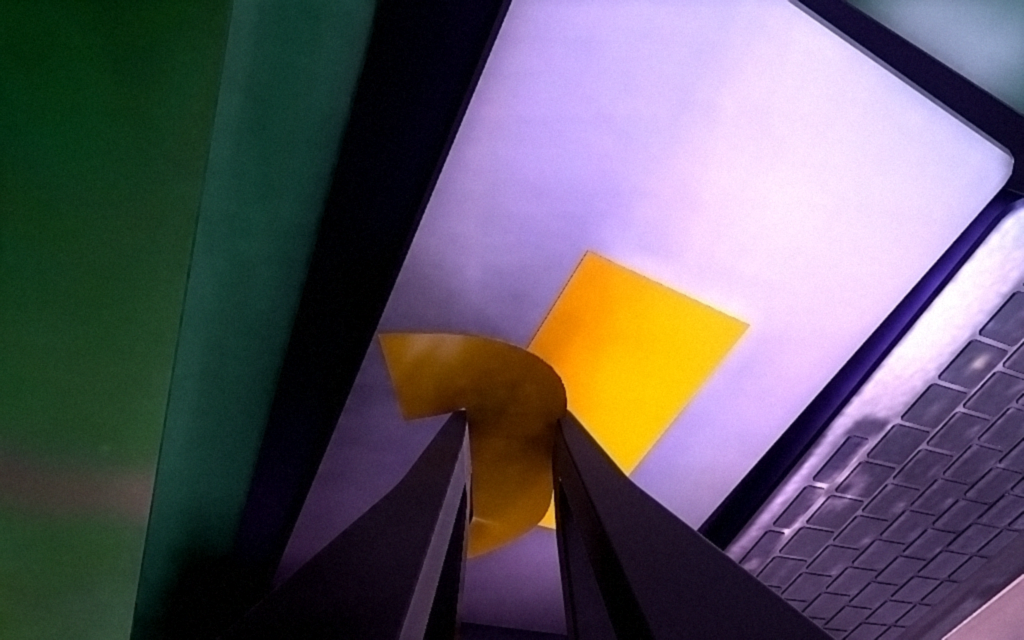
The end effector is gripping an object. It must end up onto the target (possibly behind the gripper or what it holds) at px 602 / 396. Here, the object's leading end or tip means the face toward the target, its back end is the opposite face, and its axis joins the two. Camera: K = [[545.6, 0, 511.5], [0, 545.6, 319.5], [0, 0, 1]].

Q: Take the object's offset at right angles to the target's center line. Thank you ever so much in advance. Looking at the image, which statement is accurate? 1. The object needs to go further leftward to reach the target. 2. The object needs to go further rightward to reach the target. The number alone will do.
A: 2
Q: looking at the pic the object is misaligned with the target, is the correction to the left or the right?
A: to the right
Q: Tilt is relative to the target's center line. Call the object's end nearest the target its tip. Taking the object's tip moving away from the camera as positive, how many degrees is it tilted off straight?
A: -18.5°
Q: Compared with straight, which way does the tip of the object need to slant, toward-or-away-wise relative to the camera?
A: Away from the camera
